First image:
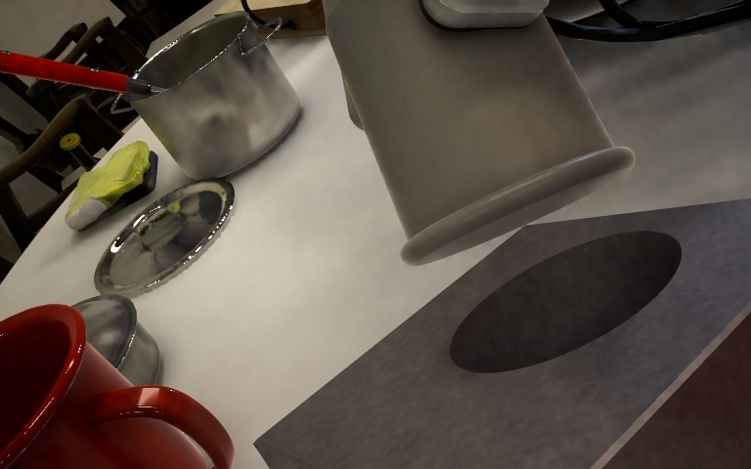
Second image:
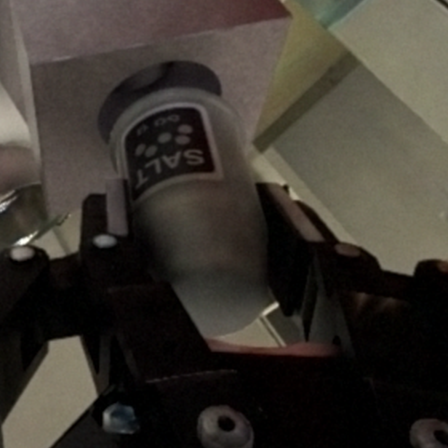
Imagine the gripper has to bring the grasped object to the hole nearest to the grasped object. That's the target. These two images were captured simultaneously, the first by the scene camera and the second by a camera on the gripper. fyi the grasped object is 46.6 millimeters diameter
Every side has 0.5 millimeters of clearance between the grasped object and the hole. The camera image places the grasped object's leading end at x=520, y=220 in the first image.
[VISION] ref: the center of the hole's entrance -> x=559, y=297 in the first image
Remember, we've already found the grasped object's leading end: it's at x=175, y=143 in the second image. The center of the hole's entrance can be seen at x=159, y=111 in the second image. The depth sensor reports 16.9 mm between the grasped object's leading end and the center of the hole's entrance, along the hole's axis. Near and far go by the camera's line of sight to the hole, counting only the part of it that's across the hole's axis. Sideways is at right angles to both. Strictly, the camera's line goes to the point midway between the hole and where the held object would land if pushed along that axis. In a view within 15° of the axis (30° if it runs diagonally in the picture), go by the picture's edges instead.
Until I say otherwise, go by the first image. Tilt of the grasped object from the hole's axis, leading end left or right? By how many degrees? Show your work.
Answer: Leading end at x=520, y=220
30 mm back along its center line: x=455, y=78
If it were straight, that would be at x=443, y=79
The difference has a component of 11.5 px right
At about 5.48 px/mm, that's 11.5 / 5.48 = 2.1 mm
Its tail end leans asin(2.1 / 30) = 4° that way, so its leading end points left
Answer: left, 4°
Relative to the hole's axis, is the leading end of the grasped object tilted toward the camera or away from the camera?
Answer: toward
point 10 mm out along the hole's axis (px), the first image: x=535, y=253
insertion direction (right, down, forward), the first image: [0.50, 0.85, 0.20]
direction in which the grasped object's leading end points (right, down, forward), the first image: [0.39, 0.91, -0.12]
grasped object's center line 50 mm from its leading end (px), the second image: x=198, y=246
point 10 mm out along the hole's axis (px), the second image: x=168, y=130
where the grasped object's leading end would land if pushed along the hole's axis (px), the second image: x=159, y=110
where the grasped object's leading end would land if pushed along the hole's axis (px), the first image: x=561, y=295
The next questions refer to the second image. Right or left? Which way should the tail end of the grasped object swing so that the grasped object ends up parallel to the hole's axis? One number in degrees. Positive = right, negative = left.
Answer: 7
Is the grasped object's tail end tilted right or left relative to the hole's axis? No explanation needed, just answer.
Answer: left
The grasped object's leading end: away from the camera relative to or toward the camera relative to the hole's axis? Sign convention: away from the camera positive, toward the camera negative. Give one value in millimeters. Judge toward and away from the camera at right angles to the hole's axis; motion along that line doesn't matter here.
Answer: -0.4
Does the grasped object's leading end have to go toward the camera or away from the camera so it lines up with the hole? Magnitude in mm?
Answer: away, 0.4 mm
